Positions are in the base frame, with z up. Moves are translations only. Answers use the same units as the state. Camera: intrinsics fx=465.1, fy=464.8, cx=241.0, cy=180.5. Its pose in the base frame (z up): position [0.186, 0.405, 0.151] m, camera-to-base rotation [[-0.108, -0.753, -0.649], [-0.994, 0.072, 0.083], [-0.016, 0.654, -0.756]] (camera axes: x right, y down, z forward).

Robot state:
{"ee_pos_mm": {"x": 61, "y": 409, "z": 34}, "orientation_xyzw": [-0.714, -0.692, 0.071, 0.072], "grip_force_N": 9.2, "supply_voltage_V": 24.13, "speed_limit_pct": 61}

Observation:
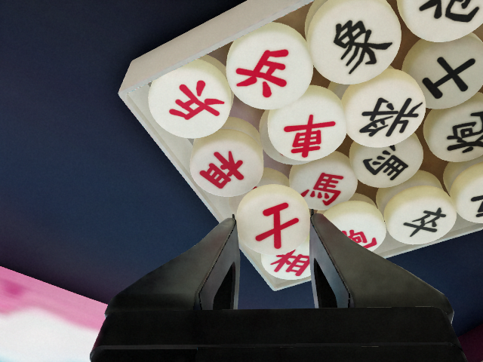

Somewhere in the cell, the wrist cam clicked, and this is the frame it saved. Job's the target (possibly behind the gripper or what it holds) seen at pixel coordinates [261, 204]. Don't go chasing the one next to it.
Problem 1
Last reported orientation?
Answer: [-0.714, -0.692, 0.071, 0.072]

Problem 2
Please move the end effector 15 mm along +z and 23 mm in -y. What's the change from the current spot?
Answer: {"x": 0, "y": -23, "z": 15}

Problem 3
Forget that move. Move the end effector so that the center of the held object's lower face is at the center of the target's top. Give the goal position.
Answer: {"x": 52, "y": 414, "z": 19}
